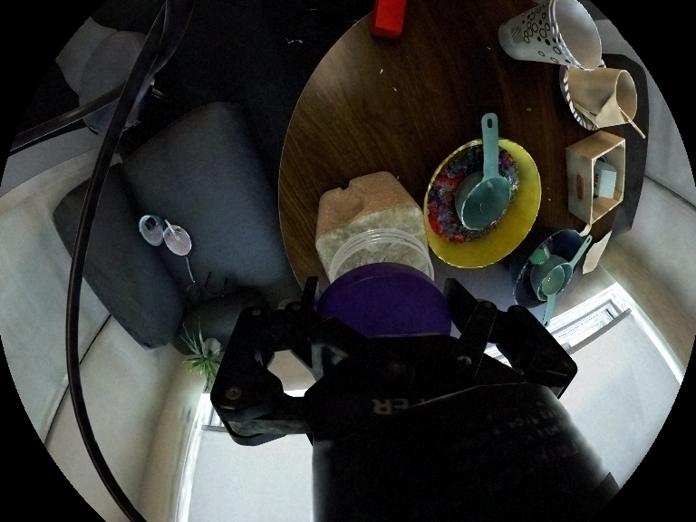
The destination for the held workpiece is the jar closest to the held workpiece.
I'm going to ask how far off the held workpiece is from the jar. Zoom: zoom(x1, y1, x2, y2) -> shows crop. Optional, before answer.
zoom(210, 180, 470, 440)
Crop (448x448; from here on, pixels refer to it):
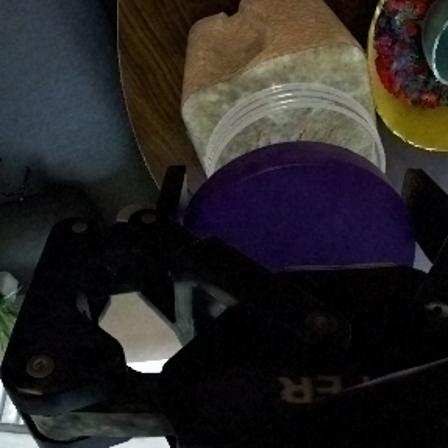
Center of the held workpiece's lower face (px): [294, 251]
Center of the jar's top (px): [300, 183]
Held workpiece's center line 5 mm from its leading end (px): [296, 259]
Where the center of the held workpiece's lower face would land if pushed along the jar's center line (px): [280, 184]
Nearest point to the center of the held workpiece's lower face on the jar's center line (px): [317, 250]
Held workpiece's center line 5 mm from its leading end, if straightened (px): [296, 261]

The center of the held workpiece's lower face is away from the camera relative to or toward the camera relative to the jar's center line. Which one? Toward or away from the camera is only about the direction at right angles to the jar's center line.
Toward

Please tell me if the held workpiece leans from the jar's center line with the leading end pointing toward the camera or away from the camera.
Away

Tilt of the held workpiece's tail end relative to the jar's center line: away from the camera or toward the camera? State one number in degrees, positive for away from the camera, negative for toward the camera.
-14
